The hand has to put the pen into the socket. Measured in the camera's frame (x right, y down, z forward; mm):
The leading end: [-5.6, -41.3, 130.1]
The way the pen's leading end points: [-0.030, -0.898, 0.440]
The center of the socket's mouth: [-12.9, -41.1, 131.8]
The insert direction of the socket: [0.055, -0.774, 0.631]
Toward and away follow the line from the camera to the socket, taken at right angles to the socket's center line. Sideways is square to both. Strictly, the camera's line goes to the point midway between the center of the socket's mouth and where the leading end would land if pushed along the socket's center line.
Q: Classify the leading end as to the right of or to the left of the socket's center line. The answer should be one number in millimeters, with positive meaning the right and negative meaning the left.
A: 6.9

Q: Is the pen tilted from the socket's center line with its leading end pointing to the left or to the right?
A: left

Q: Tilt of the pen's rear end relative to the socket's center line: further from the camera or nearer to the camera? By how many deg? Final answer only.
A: further, 12°
